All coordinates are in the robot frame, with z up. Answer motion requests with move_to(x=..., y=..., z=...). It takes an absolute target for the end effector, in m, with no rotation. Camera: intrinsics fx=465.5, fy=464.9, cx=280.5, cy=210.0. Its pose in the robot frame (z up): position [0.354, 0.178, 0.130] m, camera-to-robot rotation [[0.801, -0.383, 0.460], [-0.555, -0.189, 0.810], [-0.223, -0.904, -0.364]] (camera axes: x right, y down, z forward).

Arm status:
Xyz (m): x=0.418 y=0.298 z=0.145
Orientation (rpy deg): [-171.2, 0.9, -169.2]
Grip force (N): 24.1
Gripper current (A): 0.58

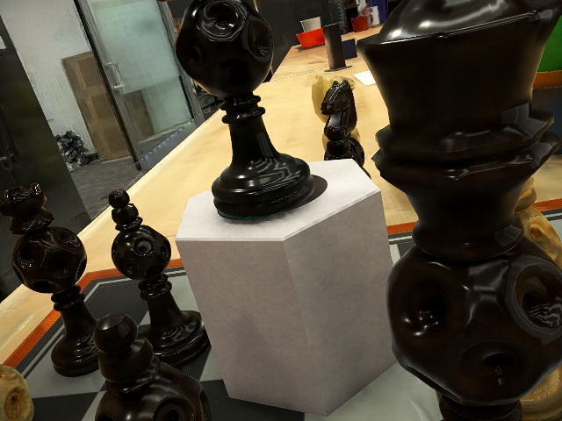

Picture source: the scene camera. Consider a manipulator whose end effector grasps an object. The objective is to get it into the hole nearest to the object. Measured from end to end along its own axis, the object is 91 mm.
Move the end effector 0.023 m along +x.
move_to(x=0.441, y=0.298, z=0.145)

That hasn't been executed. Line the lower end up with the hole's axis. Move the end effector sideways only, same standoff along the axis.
move_to(x=0.423, y=0.302, z=0.145)

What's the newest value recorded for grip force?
24.1 N
